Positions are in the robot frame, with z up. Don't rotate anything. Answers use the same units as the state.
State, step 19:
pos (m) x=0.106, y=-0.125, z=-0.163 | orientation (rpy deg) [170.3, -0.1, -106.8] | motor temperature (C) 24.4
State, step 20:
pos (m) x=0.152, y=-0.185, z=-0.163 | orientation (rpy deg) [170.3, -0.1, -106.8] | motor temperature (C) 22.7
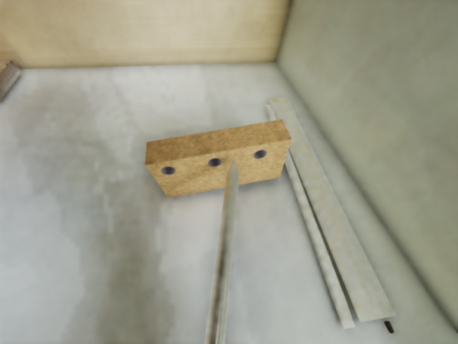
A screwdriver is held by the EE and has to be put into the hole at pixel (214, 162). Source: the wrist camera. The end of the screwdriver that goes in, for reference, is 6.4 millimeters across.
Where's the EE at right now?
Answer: x=0.152, y=-0.185, z=-0.163

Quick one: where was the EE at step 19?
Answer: x=0.106, y=-0.125, z=-0.163
